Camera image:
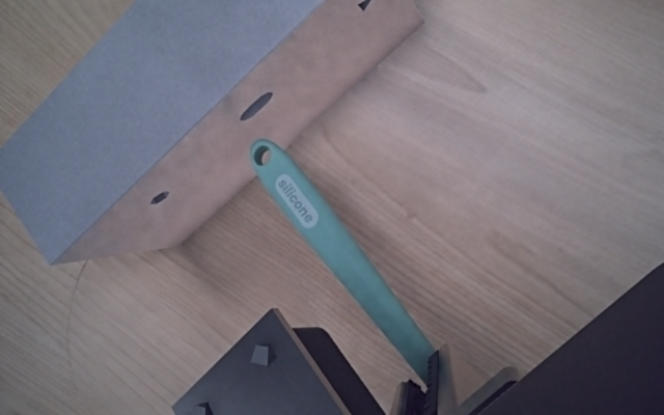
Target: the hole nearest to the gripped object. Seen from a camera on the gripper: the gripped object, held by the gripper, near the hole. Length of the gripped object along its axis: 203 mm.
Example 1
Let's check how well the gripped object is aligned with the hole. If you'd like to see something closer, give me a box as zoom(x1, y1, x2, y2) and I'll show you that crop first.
zoom(120, 40, 340, 260)
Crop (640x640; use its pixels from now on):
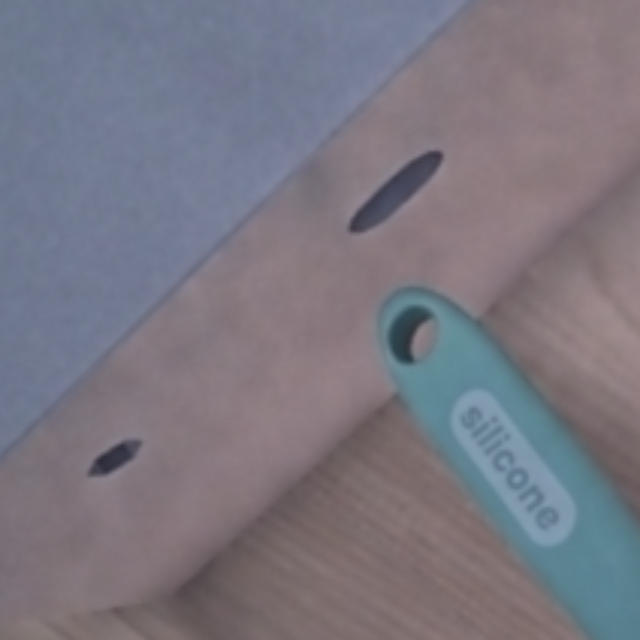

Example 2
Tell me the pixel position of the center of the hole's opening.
(396, 192)

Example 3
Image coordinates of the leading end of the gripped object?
(393, 299)

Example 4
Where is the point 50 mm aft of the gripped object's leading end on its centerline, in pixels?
(608, 575)

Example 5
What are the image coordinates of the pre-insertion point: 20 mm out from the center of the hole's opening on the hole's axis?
(486, 310)

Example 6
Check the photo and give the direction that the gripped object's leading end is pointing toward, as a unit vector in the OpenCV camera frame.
[-0.57, -0.70, 0.43]

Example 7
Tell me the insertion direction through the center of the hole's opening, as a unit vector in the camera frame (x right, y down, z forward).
[-0.60, -0.78, 0.18]

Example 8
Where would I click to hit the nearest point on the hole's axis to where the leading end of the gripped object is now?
(438, 248)

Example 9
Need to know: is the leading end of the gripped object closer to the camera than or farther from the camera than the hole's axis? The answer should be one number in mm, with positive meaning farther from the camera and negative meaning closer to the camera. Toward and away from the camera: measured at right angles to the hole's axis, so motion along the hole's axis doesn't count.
4.8

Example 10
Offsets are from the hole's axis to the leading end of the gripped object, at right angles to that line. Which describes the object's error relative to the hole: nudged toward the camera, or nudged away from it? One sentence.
It's nudged away from the camera.

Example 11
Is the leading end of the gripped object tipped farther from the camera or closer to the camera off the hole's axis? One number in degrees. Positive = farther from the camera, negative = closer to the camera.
15

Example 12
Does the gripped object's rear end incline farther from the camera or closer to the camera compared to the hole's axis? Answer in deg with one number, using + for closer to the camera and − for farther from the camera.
15
